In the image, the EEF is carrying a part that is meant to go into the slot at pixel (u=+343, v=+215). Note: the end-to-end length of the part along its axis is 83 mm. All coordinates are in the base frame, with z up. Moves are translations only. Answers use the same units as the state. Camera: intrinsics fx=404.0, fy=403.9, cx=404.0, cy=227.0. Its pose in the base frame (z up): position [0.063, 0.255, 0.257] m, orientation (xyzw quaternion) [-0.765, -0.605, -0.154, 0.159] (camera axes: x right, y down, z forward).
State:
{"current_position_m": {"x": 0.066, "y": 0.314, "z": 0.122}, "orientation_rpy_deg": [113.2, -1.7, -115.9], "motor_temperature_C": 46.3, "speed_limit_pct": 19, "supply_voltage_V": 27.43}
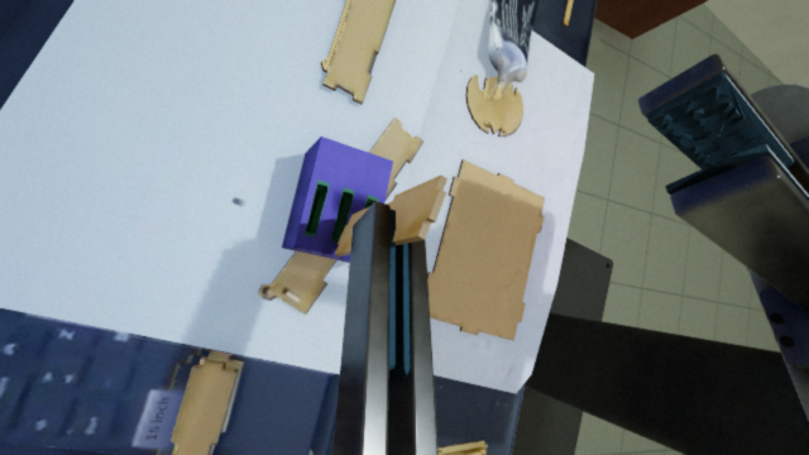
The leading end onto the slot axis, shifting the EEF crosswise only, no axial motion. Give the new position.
{"x": 0.056, "y": 0.317, "z": 0.122}
